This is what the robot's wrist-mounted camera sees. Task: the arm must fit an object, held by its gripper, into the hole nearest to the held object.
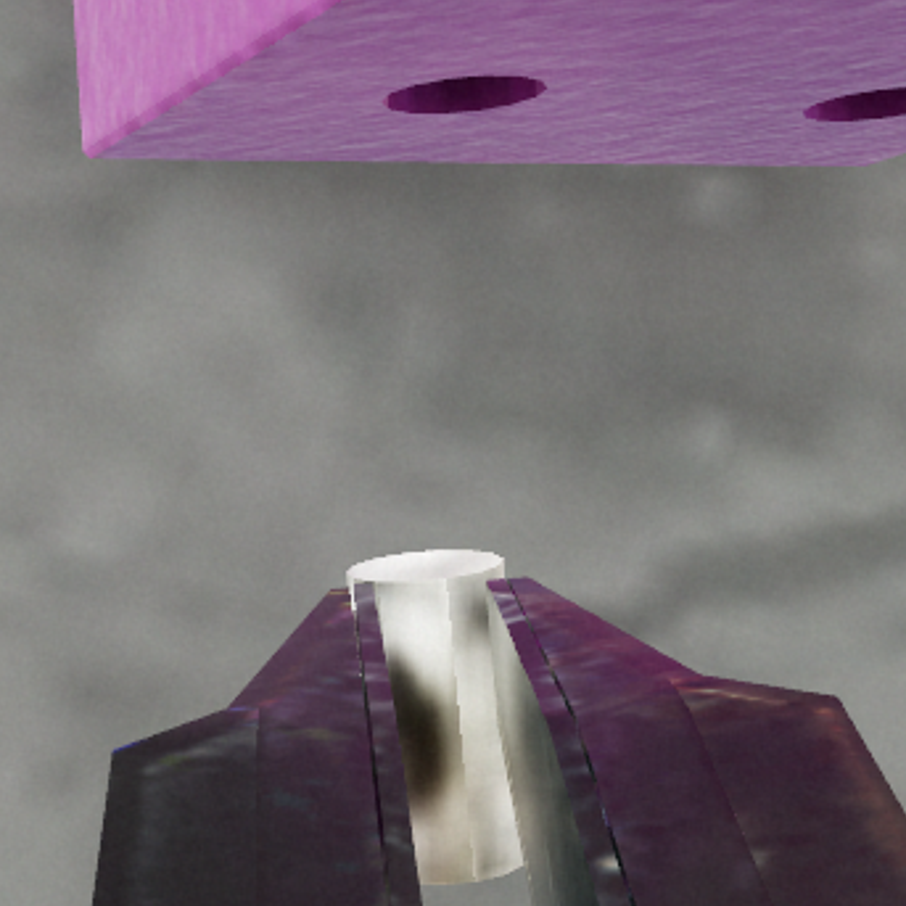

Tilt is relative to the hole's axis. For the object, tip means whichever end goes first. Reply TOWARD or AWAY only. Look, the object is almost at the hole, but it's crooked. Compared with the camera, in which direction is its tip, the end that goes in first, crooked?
TOWARD
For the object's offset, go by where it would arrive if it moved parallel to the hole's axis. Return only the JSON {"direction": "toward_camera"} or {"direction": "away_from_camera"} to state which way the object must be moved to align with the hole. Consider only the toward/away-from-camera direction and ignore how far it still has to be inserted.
{"direction": "away_from_camera"}
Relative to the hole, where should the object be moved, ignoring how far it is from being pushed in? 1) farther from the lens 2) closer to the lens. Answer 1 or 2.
1
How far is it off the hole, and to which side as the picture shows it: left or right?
4.6 mm to the left
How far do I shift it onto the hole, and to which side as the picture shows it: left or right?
4.6 mm to the right
